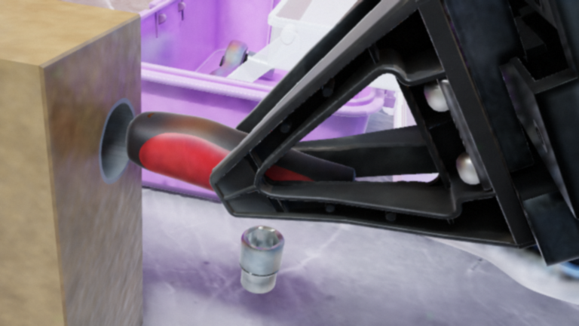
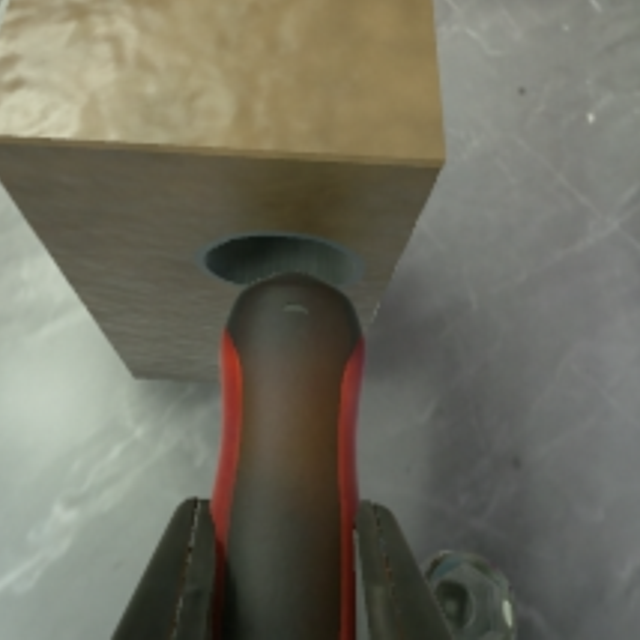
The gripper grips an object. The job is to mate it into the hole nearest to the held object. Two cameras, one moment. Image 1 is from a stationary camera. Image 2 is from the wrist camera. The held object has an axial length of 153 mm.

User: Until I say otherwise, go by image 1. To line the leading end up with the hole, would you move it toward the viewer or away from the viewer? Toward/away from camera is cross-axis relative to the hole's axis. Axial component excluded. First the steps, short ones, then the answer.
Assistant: Image 1: leading end at (130, 132), hole at (119, 141)
Image 2: leading end at (295, 278), hole at (280, 265)
Let g be the gap along the axis, d the offset away from image 1's camera, and s the offset downward in image 1
s ≈ -3.2 mm
In image 1 it looks 2.7 mm out along the axis: 0.92 g + 0.38 d = 2.7
In image 2 it looks 2.3 mm across the axis (right is positive): 0.88 d - 0.48 s = 2.3
Solving: g = 2.6 mm, d = 0.9 mm
Final answer: Toward
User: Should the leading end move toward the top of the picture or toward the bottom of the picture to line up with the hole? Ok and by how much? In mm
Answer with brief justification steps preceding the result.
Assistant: Leading end at (130, 132), hole at (119, 141)
Gap along the axis ≈ 2.6 mm
Pushed straight in, it lands at (122, 131)
Its miss has a component of 10.7 px toward the top of the picture
Scale that way ≈ 3.33 px/mm
Offset = 10.7 / 3.33 = 3.2 mm
Final answer: Down, 3.2 mm
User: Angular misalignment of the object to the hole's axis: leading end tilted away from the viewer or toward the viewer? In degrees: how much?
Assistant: Toward, 3°
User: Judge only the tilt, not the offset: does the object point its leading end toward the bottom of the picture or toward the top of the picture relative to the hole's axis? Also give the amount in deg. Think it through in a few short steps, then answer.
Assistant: Leading end at (130, 132)
50 mm back along its center line: (289, 179)
If it were straight, that would be at (293, 162)
The difference has a component of 16.7 px toward the bottom of the picture
At about 3.39 px/mm, that's 16.7 / 3.39 = 4.9 mm
Its rear end leans asin(4.9 / 50) = 6° that way, so its leading end points toward the top of the picture
Final answer: Up, 6°
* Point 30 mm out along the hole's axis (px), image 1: (215, 159)
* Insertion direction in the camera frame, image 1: [-0.98, -0.18, 0.09]
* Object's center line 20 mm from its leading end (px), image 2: (288, 429)
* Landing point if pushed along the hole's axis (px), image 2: (296, 261)
